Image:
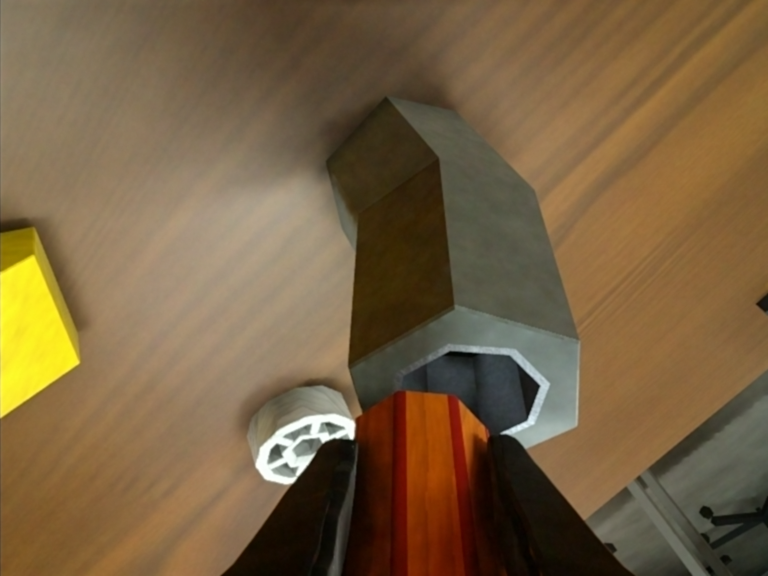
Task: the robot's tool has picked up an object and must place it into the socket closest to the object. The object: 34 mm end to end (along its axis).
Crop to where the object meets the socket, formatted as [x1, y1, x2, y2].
[190, 136, 630, 576]
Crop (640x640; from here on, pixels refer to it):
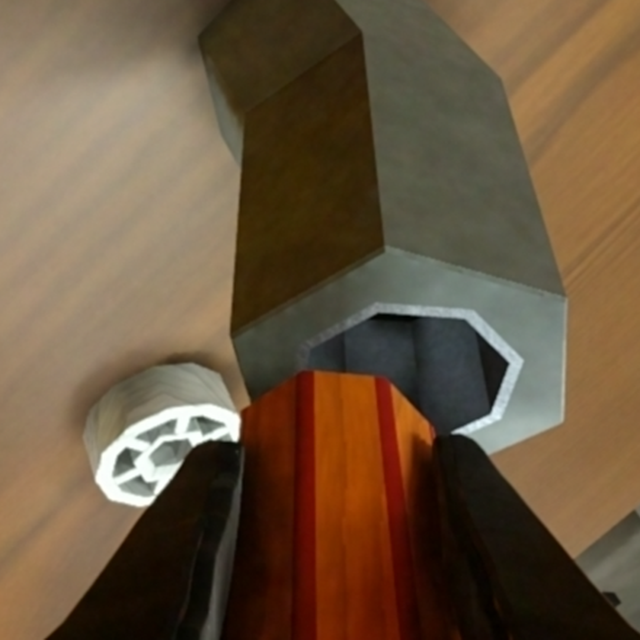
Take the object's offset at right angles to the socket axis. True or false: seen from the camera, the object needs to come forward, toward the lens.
True
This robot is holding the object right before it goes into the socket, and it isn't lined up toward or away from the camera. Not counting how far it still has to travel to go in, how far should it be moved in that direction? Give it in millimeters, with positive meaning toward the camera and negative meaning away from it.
+1.5 mm
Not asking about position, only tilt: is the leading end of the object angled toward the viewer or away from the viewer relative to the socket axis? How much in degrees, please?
away, 13°
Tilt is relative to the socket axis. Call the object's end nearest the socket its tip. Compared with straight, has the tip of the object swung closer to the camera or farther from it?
farther
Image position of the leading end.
(332, 448)
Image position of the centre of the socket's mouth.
(403, 383)
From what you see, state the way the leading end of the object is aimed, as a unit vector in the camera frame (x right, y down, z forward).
[0.02, -0.47, 0.88]
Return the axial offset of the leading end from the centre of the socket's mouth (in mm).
7.4 mm
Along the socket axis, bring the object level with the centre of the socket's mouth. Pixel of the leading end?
(330, 395)
